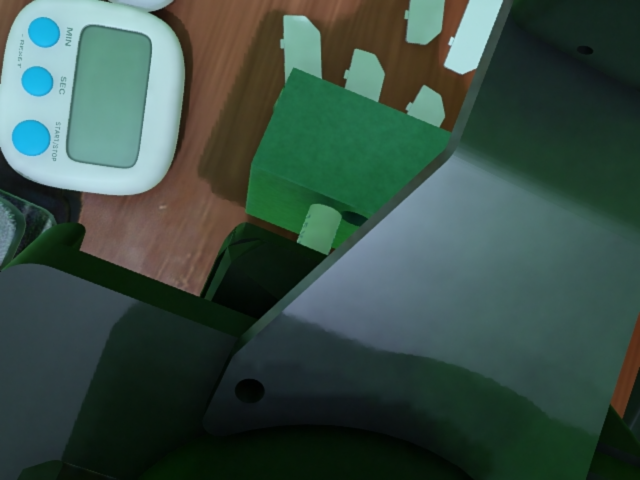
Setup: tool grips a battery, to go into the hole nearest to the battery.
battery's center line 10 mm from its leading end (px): (315, 239)
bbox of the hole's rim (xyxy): [339, 210, 372, 227]
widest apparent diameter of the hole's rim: 35 px
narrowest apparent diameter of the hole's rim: 12 px
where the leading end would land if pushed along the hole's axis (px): (329, 203)

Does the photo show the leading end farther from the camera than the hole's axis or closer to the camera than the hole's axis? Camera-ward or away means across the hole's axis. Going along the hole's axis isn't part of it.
closer

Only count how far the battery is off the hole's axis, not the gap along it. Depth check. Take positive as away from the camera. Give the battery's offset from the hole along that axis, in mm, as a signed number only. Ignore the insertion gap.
-5
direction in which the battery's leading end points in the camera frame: [0.33, -0.89, 0.31]
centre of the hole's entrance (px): (355, 219)
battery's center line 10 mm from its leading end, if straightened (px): (315, 239)
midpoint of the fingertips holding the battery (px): (304, 272)
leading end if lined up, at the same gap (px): (352, 226)

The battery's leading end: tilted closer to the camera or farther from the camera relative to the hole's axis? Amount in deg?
0 degrees
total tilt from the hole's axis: 1 degree
